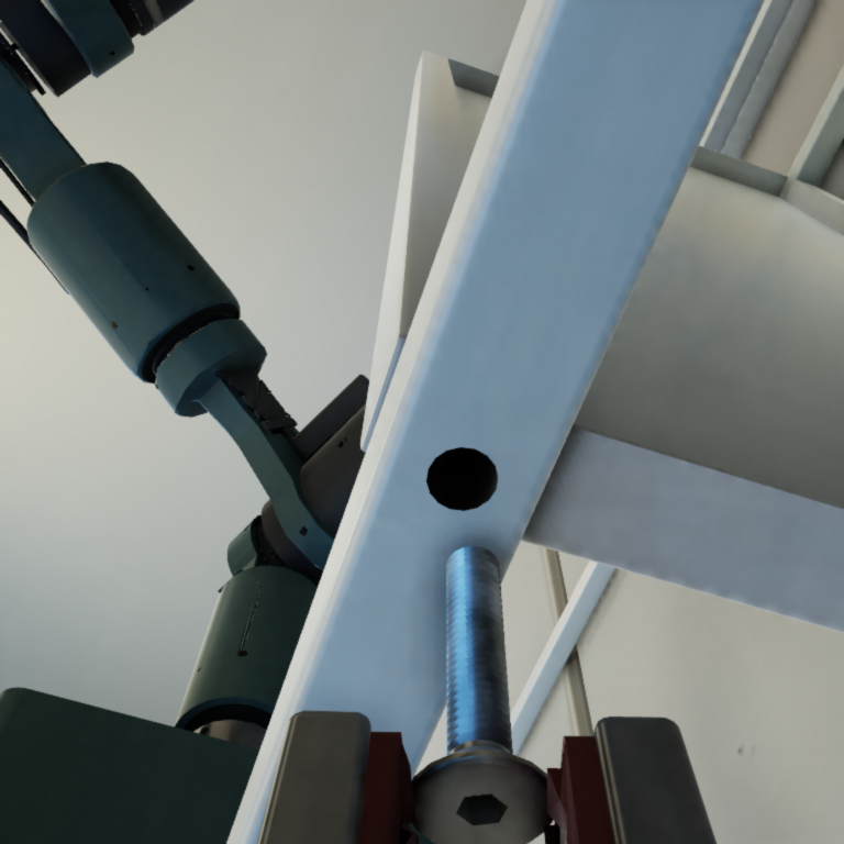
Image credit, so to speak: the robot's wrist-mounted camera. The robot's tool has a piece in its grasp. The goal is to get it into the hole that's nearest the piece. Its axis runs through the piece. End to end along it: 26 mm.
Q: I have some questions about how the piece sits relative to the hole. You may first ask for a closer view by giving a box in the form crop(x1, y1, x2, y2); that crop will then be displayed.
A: crop(210, 364, 690, 844)
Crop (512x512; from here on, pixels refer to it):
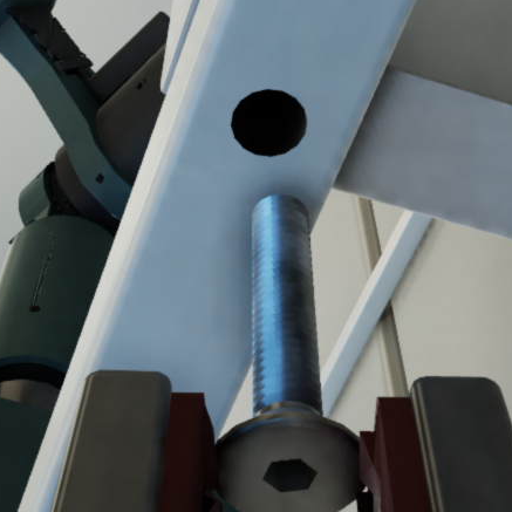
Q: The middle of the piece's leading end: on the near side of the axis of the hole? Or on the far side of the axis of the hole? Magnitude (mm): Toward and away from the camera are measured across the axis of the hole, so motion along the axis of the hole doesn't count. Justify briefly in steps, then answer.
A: Leading end at [280, 211], hole at [269, 123]
Gap along the axis ≈ 2.4 mm
Pushed straight in, it lands at [279, 197]
Its miss has a component of 74.6 px to the far side
Scale that way ≈ 10.19 px/mm
Offset = 74.6 / 10.19 = 7.3 mm
Final answer: Far side, 7.3 mm
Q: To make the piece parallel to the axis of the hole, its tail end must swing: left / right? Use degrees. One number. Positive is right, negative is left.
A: 1
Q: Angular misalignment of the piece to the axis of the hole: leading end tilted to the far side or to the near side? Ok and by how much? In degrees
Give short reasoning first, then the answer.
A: If it were straight, the piece would be seen about 33° from end-on
It's seen about 40° from end-on
Its tail end leans 40 - 33 = 7° to the far side, so its leading end points to the near side
Final answer: Near side, 7°
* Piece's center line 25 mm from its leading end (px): [289, 465]
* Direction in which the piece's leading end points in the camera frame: [0.02, -0.53, 0.85]
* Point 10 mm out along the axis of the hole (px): [273, 185]
